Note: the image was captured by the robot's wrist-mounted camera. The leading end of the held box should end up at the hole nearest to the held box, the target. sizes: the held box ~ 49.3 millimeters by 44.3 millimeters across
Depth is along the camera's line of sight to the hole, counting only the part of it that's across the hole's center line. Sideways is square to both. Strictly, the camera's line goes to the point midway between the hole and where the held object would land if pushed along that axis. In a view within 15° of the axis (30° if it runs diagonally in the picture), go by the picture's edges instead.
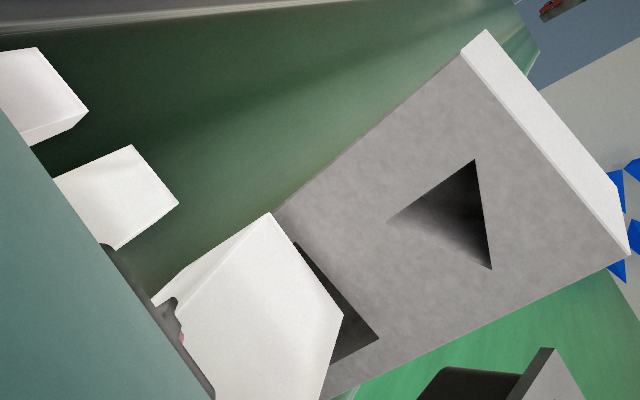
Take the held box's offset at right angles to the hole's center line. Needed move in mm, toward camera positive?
-6 mm
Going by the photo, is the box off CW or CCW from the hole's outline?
It's off 7° CW.
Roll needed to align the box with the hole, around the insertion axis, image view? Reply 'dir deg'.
ccw 7
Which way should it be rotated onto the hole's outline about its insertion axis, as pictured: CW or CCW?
CCW
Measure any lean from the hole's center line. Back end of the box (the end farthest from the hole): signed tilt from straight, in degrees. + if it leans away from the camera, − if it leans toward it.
-14°
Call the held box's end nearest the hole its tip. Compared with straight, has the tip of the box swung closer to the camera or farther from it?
farther
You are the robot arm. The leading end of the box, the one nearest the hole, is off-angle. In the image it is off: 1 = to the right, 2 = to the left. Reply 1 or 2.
2
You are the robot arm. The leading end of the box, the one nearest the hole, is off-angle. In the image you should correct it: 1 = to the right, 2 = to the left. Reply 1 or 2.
1
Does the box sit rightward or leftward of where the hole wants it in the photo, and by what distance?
Leftward, 18 mm
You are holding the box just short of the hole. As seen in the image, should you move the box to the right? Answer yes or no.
Yes
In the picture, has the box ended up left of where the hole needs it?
Yes
